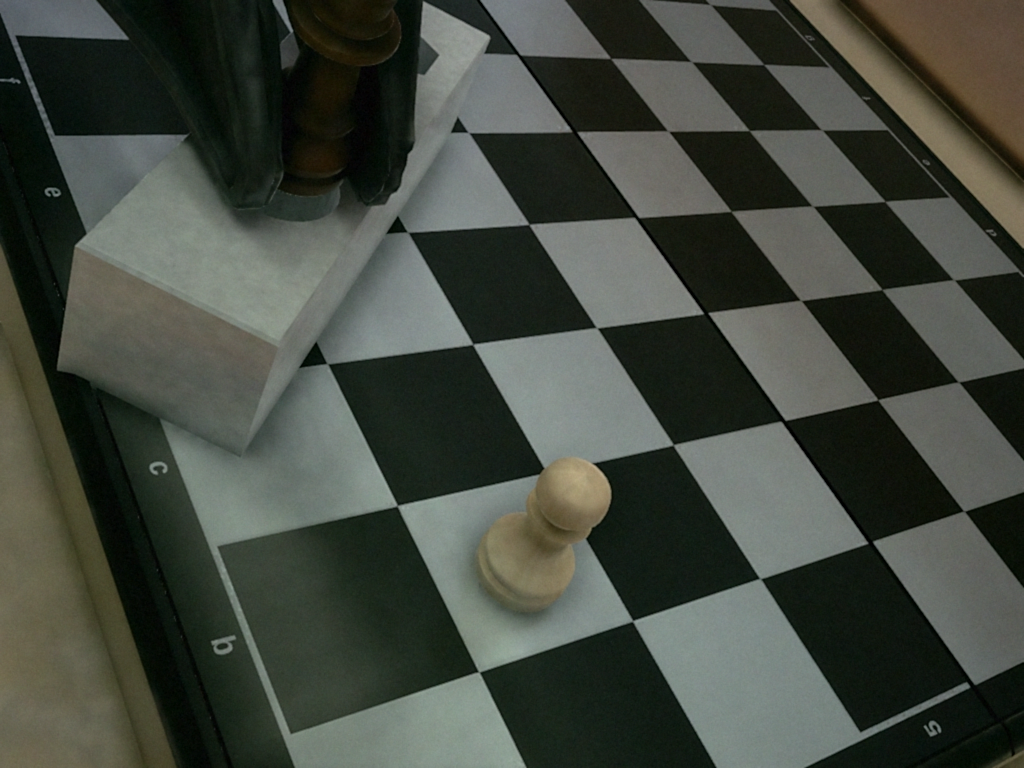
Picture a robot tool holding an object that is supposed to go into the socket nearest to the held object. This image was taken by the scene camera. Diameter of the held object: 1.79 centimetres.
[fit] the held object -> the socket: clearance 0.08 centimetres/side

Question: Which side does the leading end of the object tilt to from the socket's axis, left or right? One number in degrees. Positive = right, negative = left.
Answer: -2
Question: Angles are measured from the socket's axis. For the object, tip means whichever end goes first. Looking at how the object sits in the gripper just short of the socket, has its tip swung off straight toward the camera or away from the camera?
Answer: Its tip has swung 9° away from the camera.
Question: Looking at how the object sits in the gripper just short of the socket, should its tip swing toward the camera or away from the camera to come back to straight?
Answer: Its tip should swing 9° toward the camera.
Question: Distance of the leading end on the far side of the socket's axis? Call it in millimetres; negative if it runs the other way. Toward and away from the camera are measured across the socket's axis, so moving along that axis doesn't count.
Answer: 0
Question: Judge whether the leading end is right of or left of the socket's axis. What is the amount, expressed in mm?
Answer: Right, 1 mm
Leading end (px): (295, 158)
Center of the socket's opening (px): (282, 181)
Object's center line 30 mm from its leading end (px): (345, 20)
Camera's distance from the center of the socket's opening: 19.6 cm
